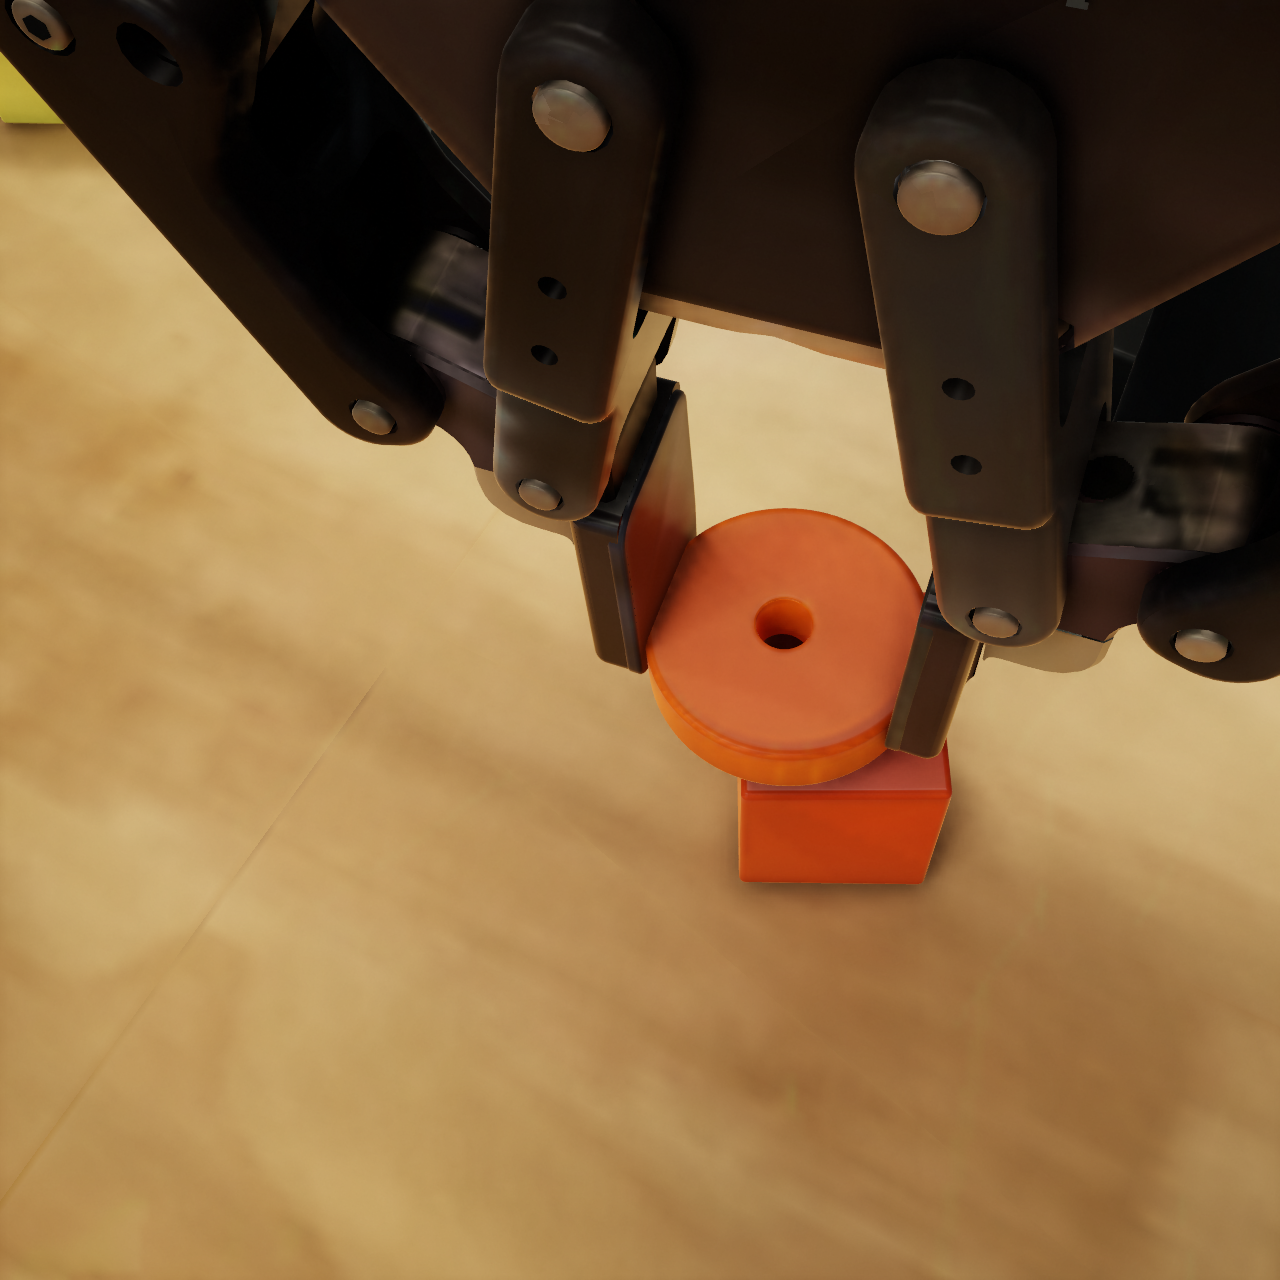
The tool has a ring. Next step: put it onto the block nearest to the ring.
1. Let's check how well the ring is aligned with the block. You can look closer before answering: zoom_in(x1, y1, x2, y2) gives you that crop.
zoom_in(530, 400, 1030, 900)
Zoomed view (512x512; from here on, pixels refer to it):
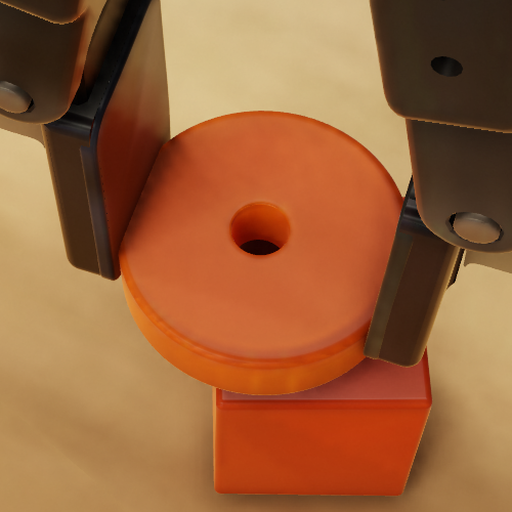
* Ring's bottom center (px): [261, 267]
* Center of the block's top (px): [318, 295]
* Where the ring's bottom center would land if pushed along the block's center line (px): [259, 287]
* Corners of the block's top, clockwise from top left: [211, 193], [413, 192], [435, 406], [215, 407]
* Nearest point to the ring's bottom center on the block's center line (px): [321, 274]
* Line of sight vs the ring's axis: 27 degrees
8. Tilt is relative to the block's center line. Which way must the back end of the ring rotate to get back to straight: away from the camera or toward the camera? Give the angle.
Away from the camera, 3°
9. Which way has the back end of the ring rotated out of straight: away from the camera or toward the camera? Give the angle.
Toward the camera, 3°
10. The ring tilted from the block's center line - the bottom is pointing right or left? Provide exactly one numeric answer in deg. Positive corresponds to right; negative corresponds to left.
+1
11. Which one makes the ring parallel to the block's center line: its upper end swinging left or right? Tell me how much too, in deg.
1 degree right
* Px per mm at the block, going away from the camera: 6.5
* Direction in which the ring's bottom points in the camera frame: [0.07, 0.47, 0.88]
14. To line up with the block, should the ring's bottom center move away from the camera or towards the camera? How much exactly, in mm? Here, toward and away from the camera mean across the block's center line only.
0.0 mm
